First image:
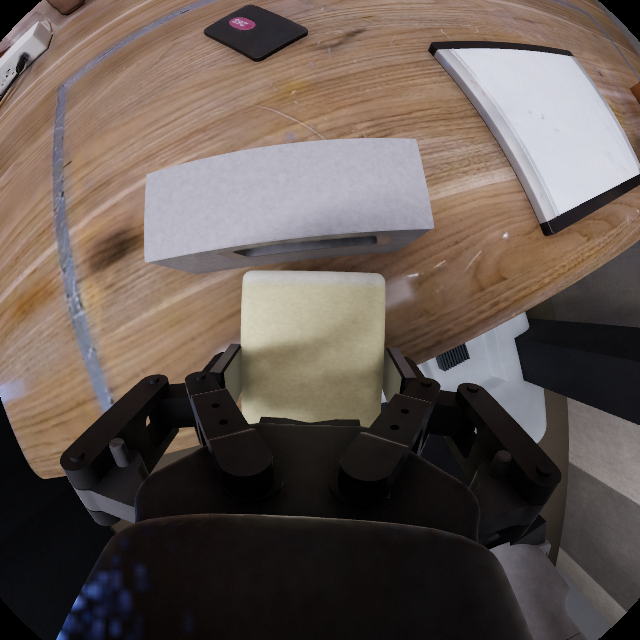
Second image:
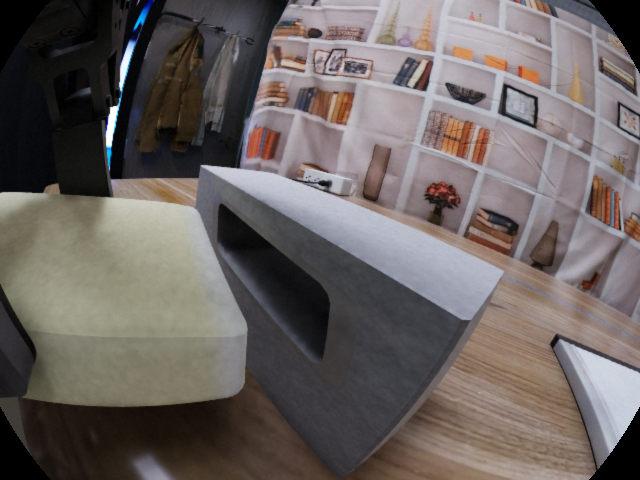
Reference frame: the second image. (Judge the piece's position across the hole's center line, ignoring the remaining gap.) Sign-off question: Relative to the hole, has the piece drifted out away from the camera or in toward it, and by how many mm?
In toward the camera, 3.0 mm
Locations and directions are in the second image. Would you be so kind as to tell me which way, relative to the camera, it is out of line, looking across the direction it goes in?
Toward the camera
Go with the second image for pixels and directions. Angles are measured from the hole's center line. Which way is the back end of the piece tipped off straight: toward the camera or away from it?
The back end is tipped away from the camera.
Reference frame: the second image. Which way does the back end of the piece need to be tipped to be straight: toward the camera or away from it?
The back end needs to be tipped toward the camera.
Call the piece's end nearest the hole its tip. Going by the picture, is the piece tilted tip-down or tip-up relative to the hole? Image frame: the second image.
tip-down
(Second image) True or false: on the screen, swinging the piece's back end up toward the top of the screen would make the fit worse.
True
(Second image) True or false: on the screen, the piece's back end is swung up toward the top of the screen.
True
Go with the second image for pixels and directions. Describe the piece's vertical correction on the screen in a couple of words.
Move it up
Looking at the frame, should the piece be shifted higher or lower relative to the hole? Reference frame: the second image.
Higher
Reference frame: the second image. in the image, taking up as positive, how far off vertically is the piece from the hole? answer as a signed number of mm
-1.1 mm
